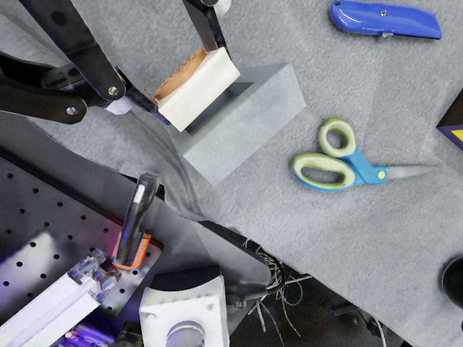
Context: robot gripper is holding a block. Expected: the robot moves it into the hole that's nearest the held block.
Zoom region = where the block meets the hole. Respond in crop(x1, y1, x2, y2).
crop(150, 40, 290, 180)
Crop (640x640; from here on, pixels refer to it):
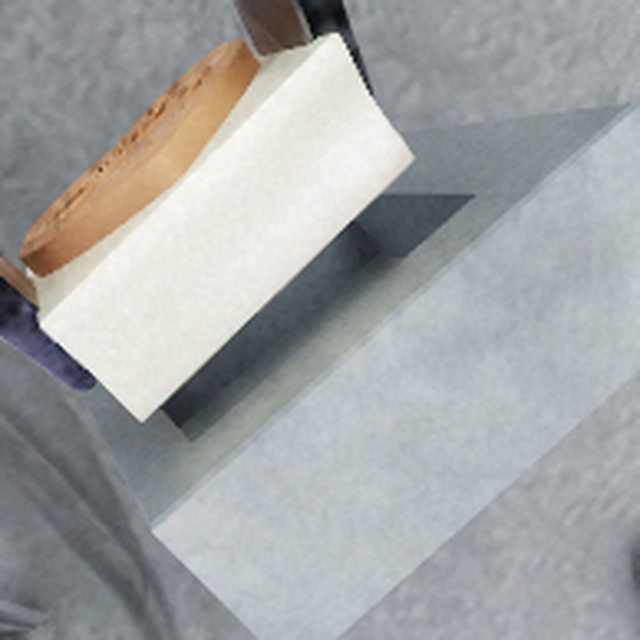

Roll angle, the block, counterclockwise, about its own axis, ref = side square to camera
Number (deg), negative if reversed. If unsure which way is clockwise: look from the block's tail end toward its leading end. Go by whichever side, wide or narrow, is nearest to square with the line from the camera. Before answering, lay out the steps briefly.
Across its leading end, its midline runs from (119, 379) to (351, 155)
Square to the camera, that would run from (118, 375) to (355, 156)
So it's rolled about 5° counterclockwise
So: 5

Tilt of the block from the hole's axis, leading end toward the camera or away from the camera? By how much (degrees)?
2° away

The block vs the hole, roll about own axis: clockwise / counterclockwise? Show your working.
Across its leading end, its midline runs from (119, 379) to (351, 155)
Matched to the hole, that would run from (121, 381) to (347, 155)
So it's rolled about 3° clockwise
So: Clockwise

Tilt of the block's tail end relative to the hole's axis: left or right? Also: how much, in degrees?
4° left

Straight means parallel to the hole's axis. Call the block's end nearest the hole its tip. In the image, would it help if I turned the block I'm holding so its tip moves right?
No
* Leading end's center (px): (234, 268)
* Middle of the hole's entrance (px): (278, 297)
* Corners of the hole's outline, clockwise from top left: (131, 374), (340, 192), (478, 193), (191, 443)
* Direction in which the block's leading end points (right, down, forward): [0.58, 0.57, 0.59]
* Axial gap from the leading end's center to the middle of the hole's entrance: 7.1 mm
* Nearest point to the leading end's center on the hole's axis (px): (251, 259)
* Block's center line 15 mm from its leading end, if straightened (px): (171, 182)
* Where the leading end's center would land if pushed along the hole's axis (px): (261, 305)
